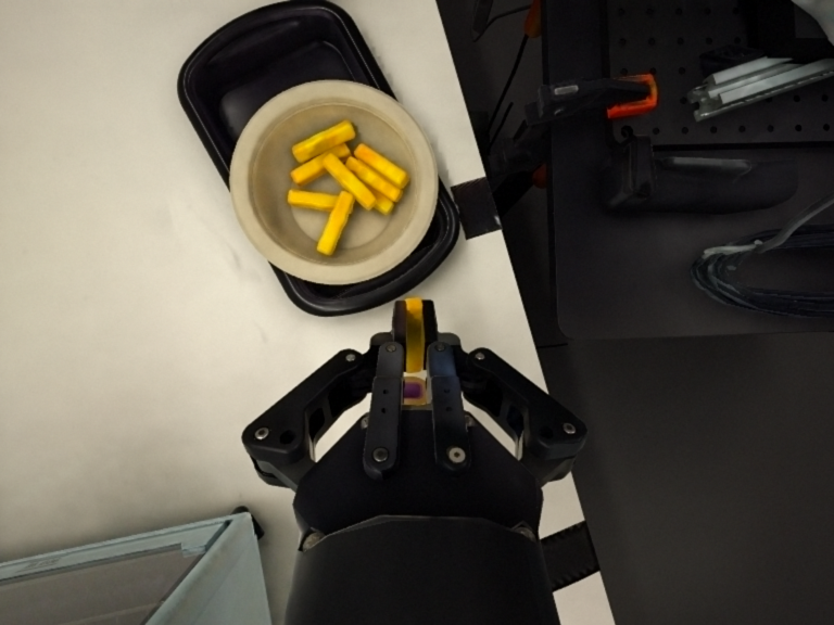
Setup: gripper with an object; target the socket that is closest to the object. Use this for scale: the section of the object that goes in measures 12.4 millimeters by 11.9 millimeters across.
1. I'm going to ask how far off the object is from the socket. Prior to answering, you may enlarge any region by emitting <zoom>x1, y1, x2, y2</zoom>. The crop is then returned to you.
<zoom>370, 310, 500, 440</zoom>
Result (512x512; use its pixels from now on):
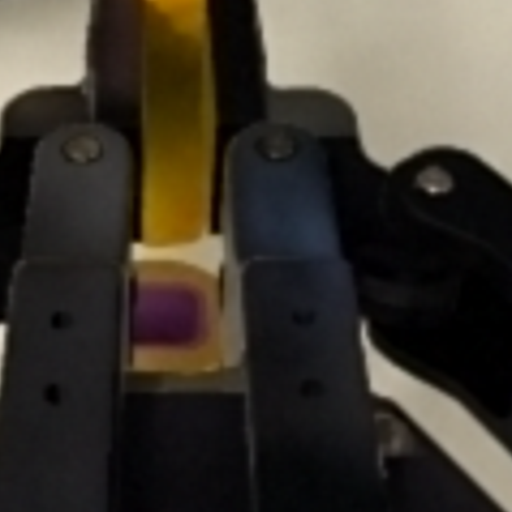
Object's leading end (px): (166, 227)
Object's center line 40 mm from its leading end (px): (172, 40)
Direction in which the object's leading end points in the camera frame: [-0.03, 0.79, 0.61]
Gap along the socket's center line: 26 mm
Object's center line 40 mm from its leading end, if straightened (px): (175, 28)
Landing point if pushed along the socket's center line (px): (162, 337)
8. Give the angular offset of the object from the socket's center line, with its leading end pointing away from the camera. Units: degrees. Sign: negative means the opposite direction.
+4
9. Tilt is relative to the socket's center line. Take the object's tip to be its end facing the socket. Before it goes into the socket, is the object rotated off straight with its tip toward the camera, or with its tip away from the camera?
It's rotated with its tip away from the camera.
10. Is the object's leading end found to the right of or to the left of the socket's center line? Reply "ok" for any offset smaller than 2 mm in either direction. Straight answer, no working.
ok
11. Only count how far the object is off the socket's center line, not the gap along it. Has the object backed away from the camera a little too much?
No
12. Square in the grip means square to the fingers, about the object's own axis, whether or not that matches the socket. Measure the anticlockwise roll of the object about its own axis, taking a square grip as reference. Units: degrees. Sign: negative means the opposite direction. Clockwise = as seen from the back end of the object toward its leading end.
+9
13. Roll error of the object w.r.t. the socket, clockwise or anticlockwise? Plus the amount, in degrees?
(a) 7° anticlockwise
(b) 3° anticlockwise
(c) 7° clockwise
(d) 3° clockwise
a
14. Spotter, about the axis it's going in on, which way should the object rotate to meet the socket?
Clockwise
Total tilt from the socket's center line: 4°
